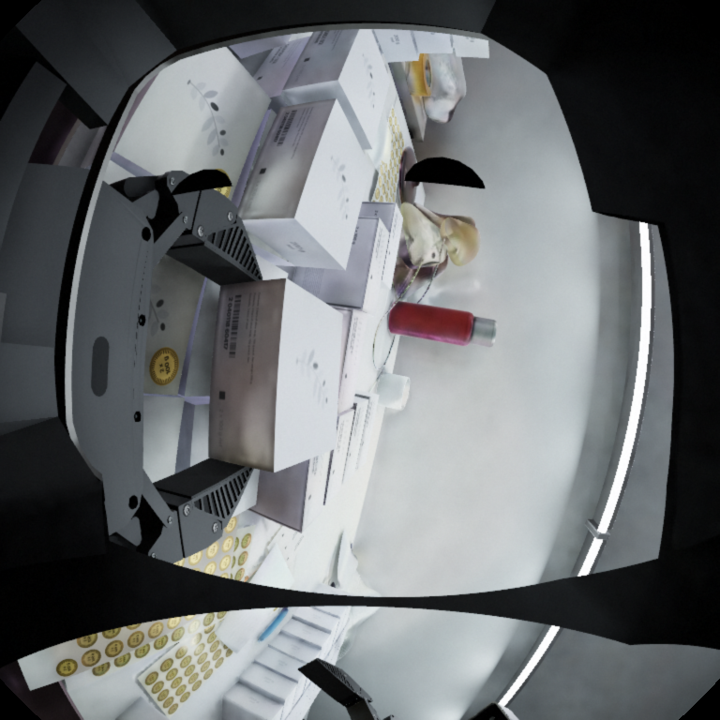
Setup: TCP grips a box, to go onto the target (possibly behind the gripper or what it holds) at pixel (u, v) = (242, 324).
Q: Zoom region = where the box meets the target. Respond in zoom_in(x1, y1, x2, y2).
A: zoom_in(0, 140, 380, 520)
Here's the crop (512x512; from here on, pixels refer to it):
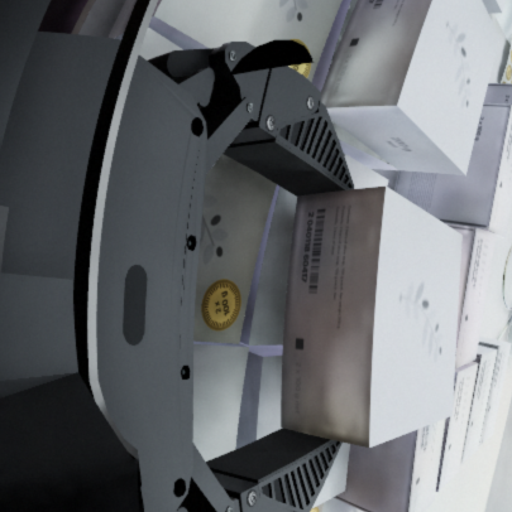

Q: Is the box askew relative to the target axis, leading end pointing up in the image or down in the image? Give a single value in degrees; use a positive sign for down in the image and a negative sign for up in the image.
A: 9.2

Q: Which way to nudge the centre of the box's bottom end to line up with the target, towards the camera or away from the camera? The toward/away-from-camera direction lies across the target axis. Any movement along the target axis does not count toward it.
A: towards

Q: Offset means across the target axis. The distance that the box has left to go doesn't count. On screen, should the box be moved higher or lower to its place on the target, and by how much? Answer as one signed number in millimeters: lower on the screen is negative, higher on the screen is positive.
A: +32.6 mm

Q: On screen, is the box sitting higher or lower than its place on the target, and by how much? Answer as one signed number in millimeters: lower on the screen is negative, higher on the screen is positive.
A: -32.6 mm

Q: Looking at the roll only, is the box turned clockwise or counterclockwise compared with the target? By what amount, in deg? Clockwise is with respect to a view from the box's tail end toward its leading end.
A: 1.3 degrees clockwise

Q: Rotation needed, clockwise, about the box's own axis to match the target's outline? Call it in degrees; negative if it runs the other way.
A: -1.3
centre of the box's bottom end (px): (342, 316)
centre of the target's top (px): (326, 248)
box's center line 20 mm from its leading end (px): (375, 318)
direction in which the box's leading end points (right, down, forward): [-0.95, -0.02, 0.30]
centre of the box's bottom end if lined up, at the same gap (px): (350, 252)
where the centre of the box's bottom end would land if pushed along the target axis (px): (319, 310)
